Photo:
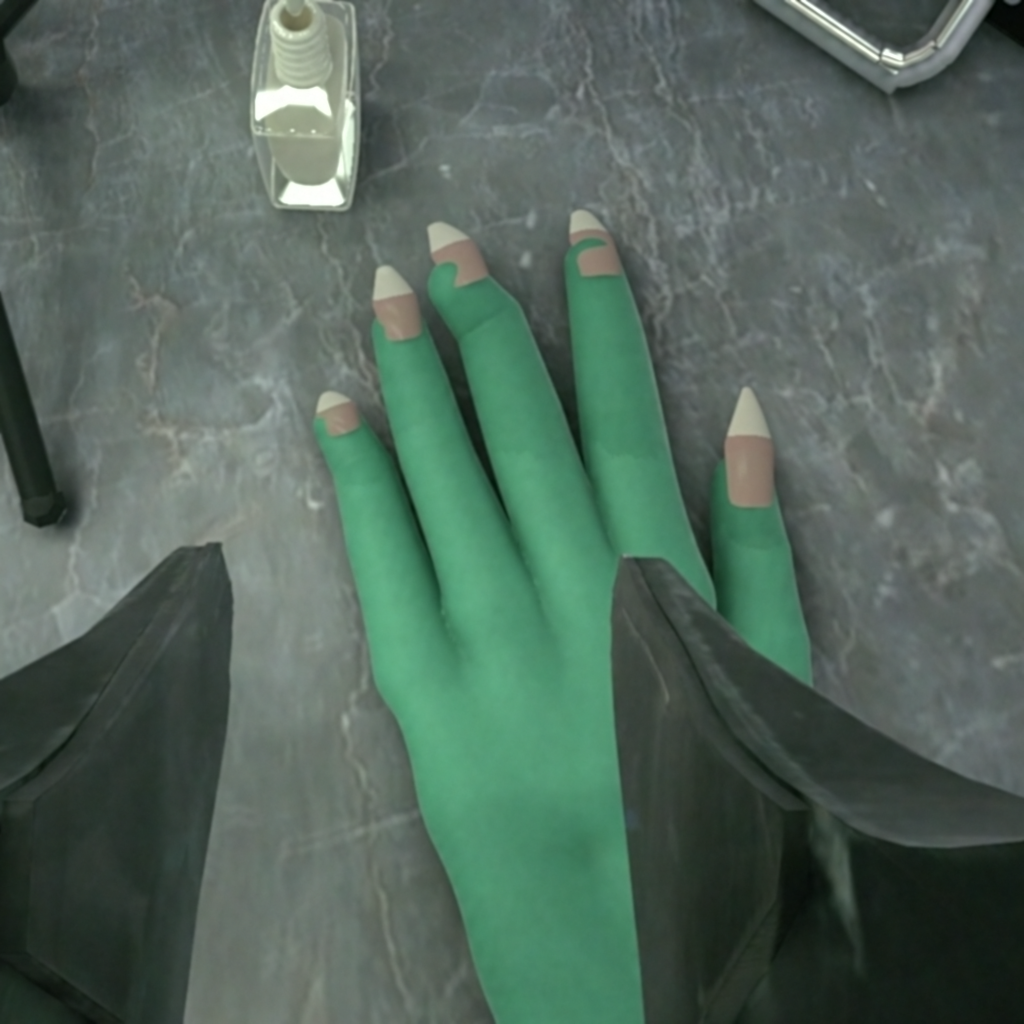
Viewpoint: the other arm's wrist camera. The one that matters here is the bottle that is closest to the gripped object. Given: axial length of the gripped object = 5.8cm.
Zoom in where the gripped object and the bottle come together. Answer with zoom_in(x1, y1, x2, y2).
zoom_in(250, 0, 350, 100)
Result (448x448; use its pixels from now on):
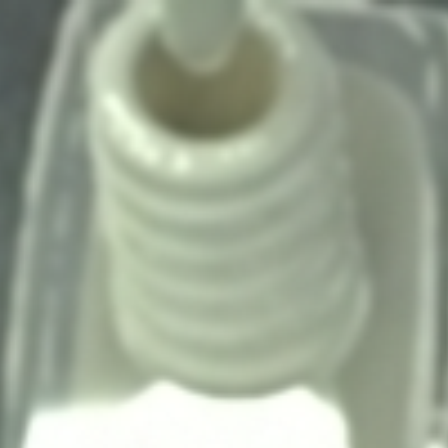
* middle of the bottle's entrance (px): (206, 76)
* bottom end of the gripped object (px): (207, 50)
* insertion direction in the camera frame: [-0.04, 0.28, 0.96]
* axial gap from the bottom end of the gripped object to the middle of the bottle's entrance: 1.2 mm
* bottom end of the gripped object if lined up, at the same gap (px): (203, 57)
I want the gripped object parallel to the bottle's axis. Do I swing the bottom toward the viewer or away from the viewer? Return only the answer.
toward
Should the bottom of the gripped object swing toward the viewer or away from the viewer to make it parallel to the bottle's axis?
toward
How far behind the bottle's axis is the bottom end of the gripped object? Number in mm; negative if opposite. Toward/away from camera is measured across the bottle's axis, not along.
0.3
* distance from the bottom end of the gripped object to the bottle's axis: 0.4 mm
